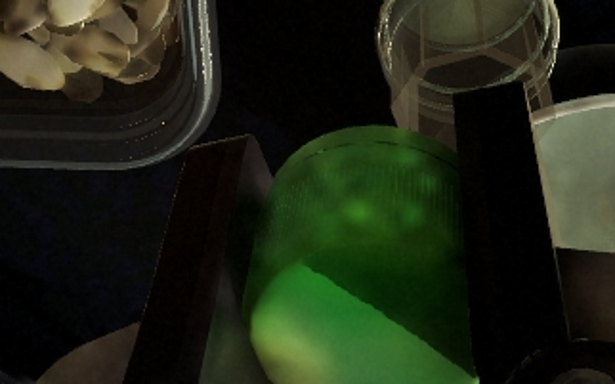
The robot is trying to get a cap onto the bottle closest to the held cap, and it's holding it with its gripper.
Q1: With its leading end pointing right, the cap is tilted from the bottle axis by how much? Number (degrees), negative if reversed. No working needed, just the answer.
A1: 1
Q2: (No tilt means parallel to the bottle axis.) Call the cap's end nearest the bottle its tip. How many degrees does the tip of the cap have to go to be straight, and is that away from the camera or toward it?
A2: 5°, toward the camera
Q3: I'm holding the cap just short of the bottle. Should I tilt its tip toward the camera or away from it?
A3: Toward the camera.
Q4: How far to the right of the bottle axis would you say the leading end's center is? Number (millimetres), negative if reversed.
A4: -11.7
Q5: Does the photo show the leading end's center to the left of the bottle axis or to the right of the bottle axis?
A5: left
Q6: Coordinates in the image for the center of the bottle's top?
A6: [473, 113]
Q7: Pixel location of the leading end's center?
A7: [376, 219]
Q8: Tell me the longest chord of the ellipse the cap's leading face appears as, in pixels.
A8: 225
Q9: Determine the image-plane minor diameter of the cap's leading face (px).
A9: 178
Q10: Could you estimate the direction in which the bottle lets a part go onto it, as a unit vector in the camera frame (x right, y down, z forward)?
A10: [0.08, -0.62, 0.78]
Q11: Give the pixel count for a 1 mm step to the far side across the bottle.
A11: 6.4
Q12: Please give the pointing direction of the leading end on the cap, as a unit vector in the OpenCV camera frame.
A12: [0.10, -0.55, 0.83]
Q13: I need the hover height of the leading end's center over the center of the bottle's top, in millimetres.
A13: 20.7
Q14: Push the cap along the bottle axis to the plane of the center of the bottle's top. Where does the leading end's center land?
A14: [380, 110]
